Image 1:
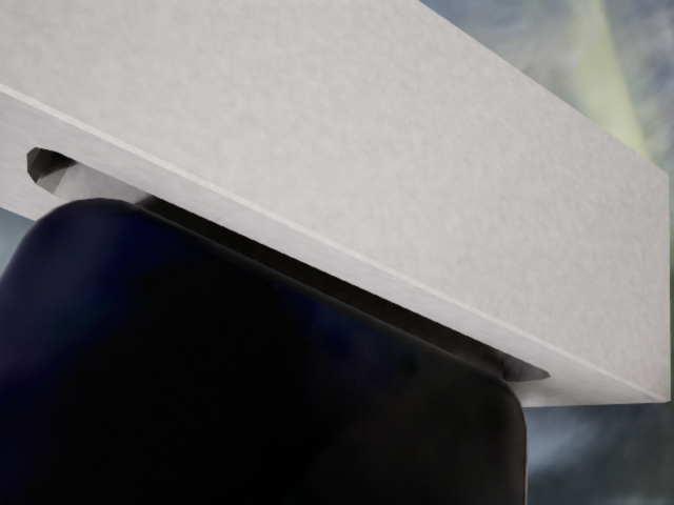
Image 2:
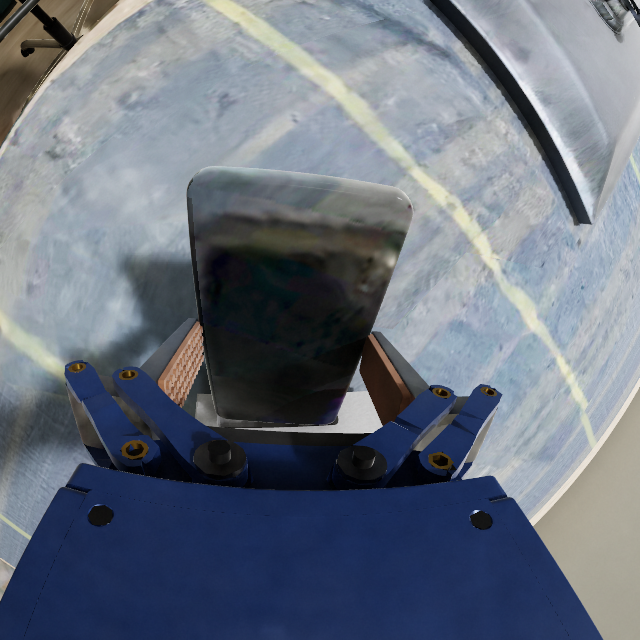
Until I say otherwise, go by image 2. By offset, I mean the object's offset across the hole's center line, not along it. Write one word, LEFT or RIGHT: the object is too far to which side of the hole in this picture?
LEFT
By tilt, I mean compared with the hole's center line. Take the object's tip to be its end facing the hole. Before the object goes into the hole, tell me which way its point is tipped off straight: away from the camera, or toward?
Away
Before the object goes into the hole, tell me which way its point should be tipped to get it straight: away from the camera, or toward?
Toward
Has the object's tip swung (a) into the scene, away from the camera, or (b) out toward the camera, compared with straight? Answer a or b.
a
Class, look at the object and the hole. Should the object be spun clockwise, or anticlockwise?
anticlockwise
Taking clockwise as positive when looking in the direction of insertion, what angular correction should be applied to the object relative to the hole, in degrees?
-6°
